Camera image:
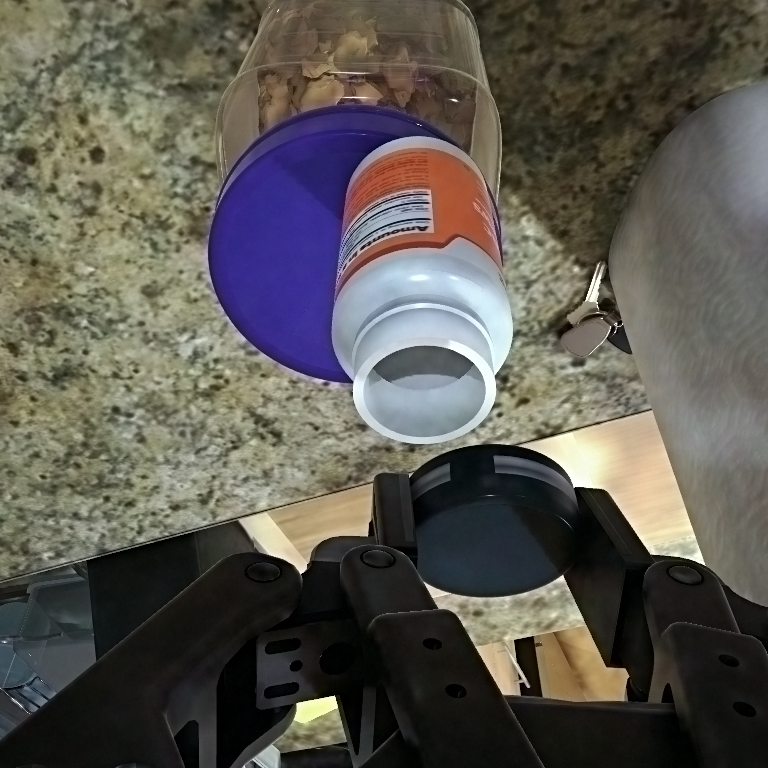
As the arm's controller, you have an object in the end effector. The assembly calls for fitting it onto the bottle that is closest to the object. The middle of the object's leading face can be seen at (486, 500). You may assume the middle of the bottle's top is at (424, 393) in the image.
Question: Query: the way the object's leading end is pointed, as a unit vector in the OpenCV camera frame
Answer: [0.02, -0.69, 0.72]
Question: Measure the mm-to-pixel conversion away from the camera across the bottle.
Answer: 3.0
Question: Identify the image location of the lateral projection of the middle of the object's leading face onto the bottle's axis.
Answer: (427, 487)
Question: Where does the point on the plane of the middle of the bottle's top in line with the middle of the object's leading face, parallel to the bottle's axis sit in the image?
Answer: (475, 406)
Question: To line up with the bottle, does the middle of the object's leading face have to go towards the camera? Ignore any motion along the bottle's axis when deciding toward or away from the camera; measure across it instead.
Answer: Yes
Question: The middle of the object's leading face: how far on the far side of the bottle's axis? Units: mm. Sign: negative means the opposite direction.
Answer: 6
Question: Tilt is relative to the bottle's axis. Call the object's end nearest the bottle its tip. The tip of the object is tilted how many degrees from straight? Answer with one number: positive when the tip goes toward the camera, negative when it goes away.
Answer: +3°
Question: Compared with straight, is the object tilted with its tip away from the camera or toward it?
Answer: It's tilted with its tip toward the camera.
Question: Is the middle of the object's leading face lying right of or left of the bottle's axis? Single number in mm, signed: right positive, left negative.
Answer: 13
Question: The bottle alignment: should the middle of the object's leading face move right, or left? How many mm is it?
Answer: 13 mm left
